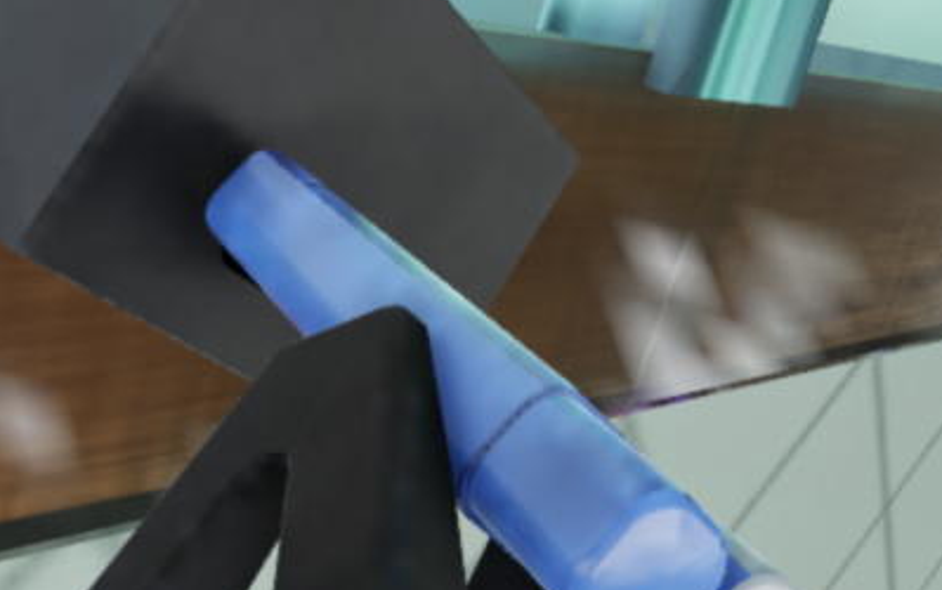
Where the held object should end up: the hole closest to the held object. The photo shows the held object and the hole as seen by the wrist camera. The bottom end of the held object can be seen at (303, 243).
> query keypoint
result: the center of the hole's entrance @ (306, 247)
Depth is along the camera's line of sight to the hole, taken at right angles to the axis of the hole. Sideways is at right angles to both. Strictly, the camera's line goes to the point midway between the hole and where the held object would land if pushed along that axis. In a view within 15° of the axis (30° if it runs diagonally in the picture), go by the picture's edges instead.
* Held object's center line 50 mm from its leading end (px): (496, 426)
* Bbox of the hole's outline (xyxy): [209, 149, 391, 335]
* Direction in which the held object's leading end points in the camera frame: [-0.41, -0.31, 0.86]
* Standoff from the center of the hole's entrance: 0.012 m
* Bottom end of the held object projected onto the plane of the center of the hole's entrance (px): (239, 207)
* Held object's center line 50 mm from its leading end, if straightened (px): (656, 443)
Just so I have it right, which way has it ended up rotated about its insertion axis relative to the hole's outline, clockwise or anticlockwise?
Clockwise
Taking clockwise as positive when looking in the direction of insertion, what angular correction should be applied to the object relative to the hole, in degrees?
-6.1°
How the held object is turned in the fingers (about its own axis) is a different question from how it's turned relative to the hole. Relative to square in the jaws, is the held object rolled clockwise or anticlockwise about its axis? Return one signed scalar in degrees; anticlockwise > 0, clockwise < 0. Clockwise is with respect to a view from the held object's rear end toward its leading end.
-1.5
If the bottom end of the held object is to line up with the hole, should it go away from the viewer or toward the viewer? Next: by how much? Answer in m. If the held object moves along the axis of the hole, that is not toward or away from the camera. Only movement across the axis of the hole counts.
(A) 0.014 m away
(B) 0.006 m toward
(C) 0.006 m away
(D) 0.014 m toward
A
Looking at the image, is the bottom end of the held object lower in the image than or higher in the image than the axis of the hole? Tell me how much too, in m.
0.000 m
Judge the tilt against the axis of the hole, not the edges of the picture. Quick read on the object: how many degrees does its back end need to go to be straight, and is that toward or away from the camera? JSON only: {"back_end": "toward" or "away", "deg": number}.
{"back_end": "away", "deg": 23.4}
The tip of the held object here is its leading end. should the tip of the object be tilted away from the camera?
no
